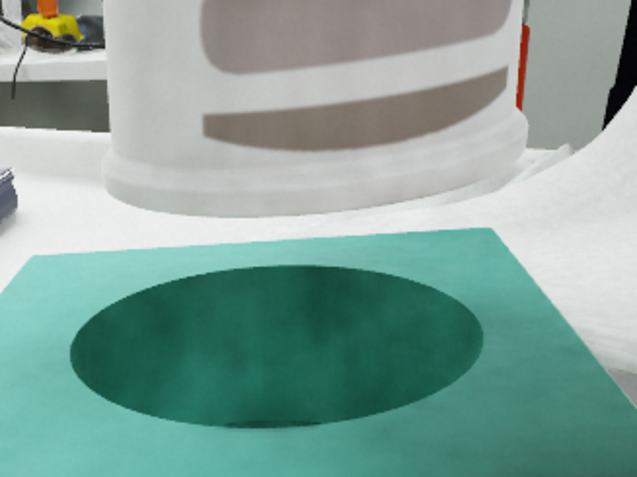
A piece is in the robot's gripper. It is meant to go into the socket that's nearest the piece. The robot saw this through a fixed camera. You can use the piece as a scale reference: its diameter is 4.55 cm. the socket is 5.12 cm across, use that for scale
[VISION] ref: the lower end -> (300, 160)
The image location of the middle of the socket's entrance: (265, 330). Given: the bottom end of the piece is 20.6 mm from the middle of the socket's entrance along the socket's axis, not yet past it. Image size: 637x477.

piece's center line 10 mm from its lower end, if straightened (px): (302, 63)
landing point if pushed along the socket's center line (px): (298, 328)
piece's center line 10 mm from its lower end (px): (301, 63)
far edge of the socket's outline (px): (268, 265)
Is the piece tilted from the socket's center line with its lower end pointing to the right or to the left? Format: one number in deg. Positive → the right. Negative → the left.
+1
